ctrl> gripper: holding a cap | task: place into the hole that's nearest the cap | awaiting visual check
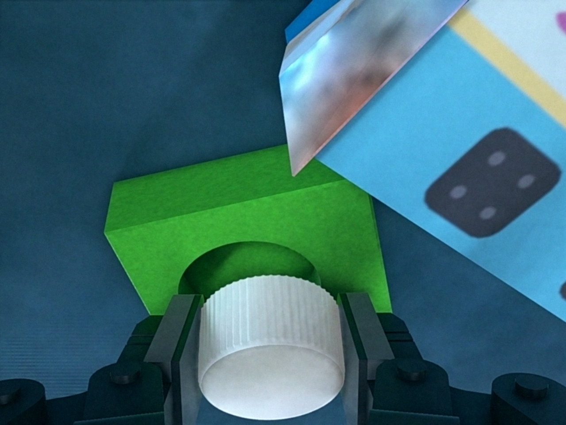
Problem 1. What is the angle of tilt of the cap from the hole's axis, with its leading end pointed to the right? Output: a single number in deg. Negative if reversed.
1
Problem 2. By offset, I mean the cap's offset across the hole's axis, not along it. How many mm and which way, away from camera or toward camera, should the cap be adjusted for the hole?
2.2 mm toward the camera.
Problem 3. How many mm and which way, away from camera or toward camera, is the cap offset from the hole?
2.2 mm away from the camera.
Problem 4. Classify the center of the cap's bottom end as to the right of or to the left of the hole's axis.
Right
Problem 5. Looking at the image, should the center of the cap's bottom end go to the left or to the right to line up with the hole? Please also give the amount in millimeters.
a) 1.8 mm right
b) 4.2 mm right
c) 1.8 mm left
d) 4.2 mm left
d
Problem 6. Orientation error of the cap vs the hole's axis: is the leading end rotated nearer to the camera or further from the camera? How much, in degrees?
Nearer, 4°
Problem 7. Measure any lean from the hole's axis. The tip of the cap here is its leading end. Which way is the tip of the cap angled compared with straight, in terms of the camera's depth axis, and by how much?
Toward the camera, 4°
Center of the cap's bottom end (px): [269, 319]
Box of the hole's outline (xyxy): [178, 241, 320, 338]
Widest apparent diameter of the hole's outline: 143 px
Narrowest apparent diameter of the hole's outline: 97 px
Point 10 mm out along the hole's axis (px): [251, 326]
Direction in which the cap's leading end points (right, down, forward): [-0.05, -0.71, 0.71]
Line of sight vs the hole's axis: 48°
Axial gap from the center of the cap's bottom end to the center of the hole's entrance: 6.5 mm
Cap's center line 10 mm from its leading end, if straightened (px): [272, 354]
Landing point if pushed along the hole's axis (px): [268, 298]
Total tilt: 4°
